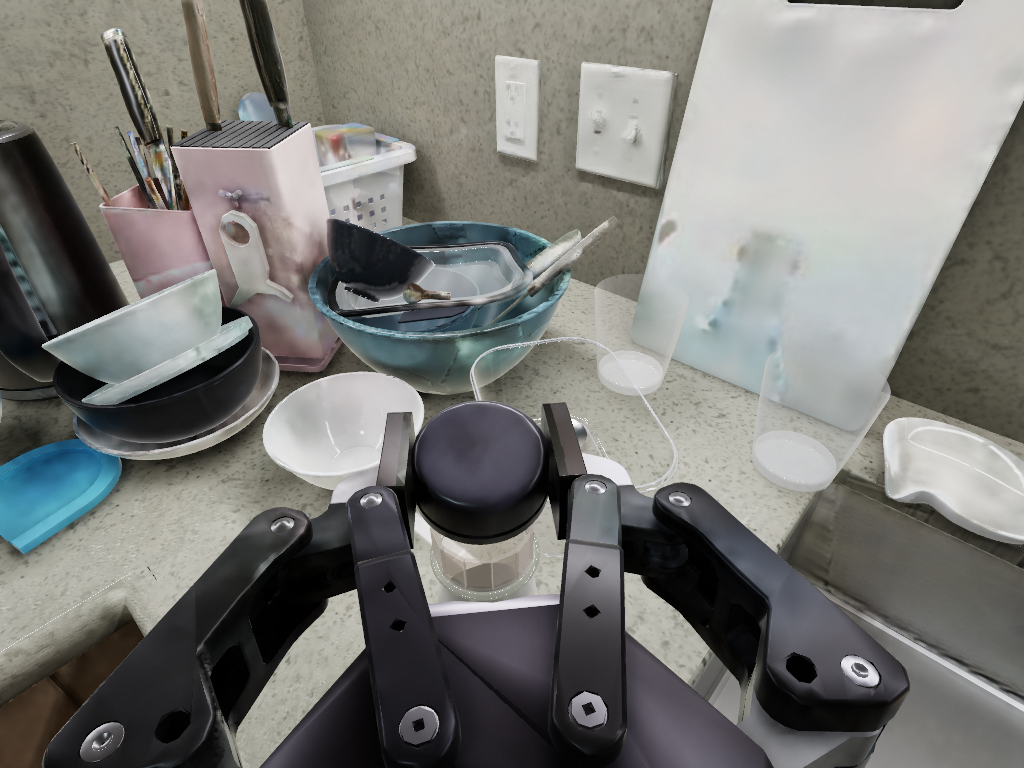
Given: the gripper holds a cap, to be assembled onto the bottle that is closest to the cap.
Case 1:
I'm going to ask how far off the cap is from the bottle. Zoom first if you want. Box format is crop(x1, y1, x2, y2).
crop(370, 430, 620, 680)
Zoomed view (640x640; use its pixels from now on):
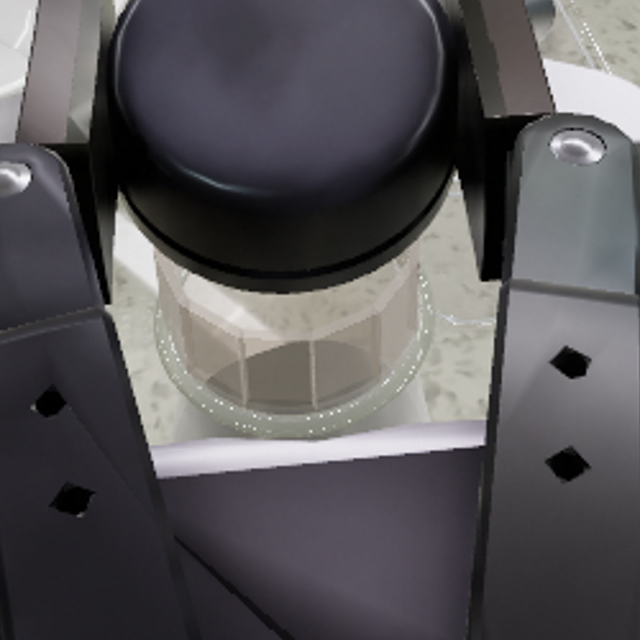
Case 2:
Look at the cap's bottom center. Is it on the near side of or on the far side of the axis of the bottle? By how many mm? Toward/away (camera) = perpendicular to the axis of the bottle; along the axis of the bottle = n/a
Near side, 6.2 mm
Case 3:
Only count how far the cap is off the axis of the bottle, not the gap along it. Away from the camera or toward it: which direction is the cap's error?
Toward the camera.
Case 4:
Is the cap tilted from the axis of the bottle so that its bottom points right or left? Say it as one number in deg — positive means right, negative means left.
-1
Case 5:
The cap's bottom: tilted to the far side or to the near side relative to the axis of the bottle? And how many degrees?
Far side, 11°
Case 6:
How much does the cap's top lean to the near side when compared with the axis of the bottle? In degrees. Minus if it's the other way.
11
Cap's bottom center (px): (285, 136)
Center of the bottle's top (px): (288, 228)
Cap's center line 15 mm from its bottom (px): (283, 62)
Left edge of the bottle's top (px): (154, 238)
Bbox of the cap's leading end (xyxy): [112, 0, 458, 295]
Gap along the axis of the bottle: 24.0 mm
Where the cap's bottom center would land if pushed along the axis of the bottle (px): (293, 266)
